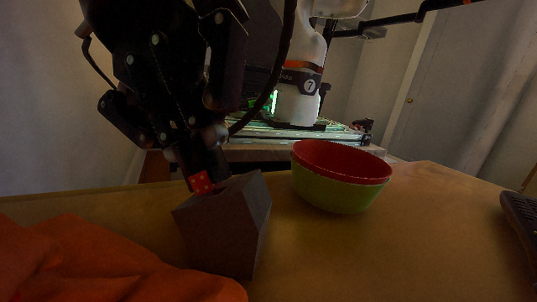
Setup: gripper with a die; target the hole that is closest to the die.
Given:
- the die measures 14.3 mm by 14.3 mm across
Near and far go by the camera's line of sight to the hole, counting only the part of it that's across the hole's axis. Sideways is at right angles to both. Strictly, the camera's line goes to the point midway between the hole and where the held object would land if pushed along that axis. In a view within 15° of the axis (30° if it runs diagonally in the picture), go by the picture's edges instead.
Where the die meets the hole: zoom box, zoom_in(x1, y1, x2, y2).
zoom_in(160, 140, 260, 240)
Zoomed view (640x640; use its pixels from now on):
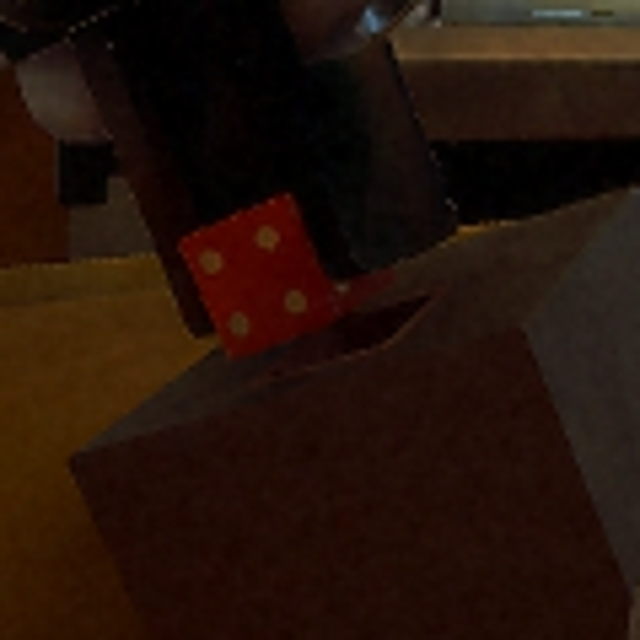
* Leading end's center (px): (317, 321)
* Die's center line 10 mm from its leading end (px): (281, 238)
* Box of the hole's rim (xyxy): [264, 289, 440, 379]
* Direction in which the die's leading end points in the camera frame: [0.39, 0.92, 0.03]
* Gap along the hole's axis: 3 mm
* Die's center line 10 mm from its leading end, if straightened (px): (282, 238)
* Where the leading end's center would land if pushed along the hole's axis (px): (326, 342)
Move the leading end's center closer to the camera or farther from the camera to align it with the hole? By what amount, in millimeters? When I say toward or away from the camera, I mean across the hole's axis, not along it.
Hard to tell from this view: probably between 8 mm closer and 4 mm farther. I'd look again from closer, or from another side.
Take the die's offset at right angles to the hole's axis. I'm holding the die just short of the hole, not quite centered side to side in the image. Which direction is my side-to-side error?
Leftward.
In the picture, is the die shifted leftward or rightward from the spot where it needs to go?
It's shifted leftward.
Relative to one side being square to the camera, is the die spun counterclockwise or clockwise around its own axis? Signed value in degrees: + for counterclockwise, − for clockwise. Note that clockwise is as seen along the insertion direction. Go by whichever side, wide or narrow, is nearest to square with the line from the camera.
-34
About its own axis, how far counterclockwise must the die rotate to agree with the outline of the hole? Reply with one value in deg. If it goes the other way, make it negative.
0
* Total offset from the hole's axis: 4 mm
